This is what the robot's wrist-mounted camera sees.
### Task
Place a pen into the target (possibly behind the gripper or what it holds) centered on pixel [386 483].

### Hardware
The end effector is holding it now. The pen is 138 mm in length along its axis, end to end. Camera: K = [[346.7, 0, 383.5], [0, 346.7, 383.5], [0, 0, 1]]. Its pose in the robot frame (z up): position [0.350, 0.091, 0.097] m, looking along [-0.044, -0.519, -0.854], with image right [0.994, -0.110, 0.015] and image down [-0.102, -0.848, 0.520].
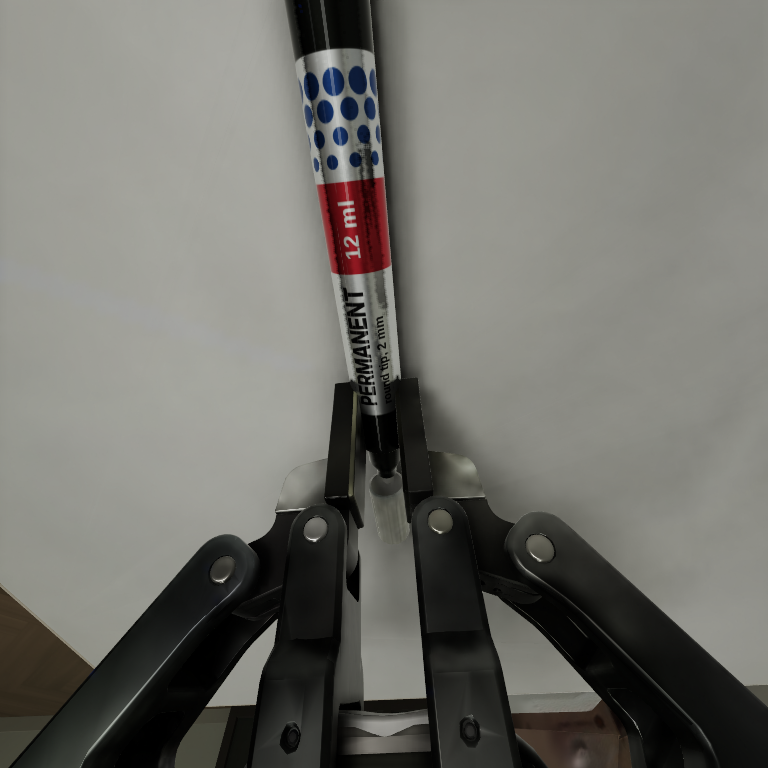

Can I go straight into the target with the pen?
Yes. It's lined up and straight, so slide it straight in.
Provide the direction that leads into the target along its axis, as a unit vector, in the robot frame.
[0.00, -1.00, 0.00]
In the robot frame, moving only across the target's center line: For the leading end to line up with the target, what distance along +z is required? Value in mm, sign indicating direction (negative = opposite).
-0.3
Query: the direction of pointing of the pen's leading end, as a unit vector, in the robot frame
[-0.01, -1.00, 0.00]
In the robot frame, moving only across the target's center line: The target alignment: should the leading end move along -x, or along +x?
-x
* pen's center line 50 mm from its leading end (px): (373, 362)
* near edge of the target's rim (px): (388, 495)
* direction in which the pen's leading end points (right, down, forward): [0.10, 0.85, 0.52]
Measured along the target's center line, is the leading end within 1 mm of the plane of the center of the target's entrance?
yes
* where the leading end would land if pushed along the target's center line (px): (388, 483)
